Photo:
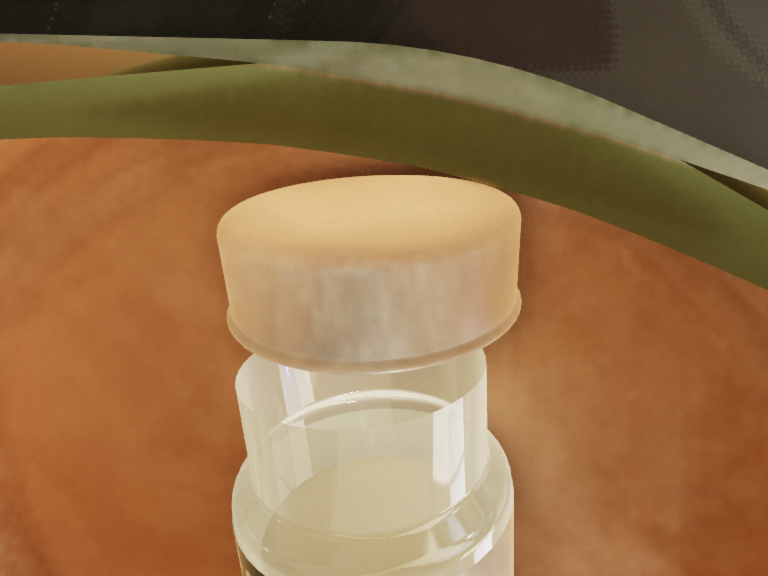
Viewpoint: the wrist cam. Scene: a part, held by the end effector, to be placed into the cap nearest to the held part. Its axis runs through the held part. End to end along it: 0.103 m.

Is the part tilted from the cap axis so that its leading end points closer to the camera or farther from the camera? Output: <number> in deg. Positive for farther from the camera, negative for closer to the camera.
6

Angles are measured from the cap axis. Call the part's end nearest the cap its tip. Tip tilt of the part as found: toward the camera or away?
As found, the tip is tilted 6° away from the camera.

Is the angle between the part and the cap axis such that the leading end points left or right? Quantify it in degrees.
Left, 1 degree

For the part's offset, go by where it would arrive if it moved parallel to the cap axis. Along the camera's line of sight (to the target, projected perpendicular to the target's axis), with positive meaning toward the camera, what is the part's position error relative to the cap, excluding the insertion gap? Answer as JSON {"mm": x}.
{"mm": 1.9}

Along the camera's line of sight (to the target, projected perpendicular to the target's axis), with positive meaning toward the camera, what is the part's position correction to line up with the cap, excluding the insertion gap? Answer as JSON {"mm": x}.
{"mm": -1.9}

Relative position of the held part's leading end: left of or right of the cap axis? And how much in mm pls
Left, 2.5 mm

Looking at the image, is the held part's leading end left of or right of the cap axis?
Left
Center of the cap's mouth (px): (374, 296)
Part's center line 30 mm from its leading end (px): (377, 526)
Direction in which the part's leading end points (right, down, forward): [-0.07, -0.95, -0.30]
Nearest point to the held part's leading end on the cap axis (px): (377, 352)
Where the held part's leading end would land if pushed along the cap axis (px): (356, 303)
